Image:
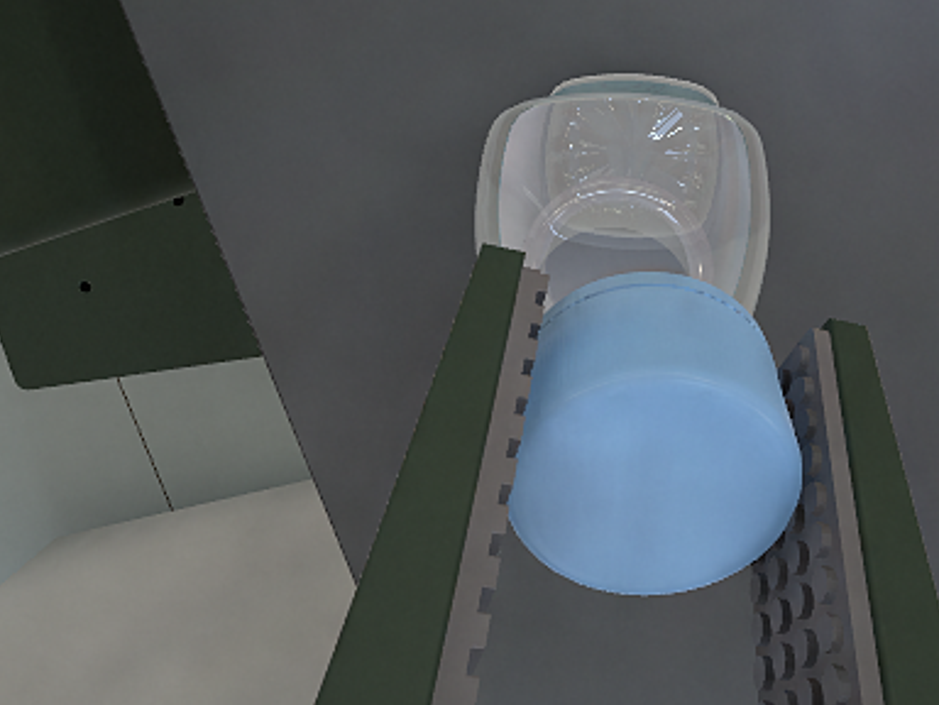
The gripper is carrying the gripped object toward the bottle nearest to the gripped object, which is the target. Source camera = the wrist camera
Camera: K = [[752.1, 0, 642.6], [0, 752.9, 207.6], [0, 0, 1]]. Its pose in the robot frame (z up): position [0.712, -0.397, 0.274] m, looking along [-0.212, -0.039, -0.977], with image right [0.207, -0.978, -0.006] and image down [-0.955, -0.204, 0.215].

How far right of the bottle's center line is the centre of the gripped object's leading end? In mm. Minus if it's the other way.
5.2
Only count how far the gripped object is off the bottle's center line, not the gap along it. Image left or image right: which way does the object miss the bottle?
Image right
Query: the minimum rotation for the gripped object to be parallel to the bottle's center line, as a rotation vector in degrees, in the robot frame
[-6, 12, 0]
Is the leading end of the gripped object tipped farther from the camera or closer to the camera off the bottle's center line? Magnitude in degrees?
13° closer
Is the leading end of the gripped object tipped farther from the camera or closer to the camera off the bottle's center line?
closer
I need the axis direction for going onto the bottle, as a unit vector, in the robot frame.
[0.00, 0.00, -1.00]
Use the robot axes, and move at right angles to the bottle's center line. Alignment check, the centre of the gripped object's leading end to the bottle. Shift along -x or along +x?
+x
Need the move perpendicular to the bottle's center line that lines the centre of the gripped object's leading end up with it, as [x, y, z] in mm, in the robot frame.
[0.7, 5.3, 0.0]
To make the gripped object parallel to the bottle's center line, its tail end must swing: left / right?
left
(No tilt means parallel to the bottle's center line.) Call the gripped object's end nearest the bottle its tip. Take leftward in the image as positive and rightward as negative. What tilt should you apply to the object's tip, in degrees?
-4°
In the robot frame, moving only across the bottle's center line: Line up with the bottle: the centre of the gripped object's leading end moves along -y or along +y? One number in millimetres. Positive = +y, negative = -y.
5.3
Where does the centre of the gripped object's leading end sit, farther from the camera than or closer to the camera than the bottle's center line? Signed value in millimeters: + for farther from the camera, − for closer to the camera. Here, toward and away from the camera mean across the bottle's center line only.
1.4
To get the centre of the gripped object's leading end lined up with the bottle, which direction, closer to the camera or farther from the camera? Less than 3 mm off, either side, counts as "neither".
neither
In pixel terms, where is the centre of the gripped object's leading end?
[644, 379]
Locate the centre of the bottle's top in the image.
[616, 273]
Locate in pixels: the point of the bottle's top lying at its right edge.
[714, 280]
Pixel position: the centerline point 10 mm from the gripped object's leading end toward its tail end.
[649, 436]
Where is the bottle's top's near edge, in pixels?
[622, 177]
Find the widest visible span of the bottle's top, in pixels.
195
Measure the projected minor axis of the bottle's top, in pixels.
183
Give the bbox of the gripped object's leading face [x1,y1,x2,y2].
[517, 269, 771, 475]
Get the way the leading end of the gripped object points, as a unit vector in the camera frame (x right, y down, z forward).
[-0.05, -0.43, 0.90]
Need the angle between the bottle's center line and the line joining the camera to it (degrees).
18
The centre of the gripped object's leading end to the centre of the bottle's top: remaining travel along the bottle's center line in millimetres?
38.0 mm
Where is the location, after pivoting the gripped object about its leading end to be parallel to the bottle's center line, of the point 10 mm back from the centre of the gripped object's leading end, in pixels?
[644, 419]
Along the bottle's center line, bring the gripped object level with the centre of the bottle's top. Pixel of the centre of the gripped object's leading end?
[645, 283]
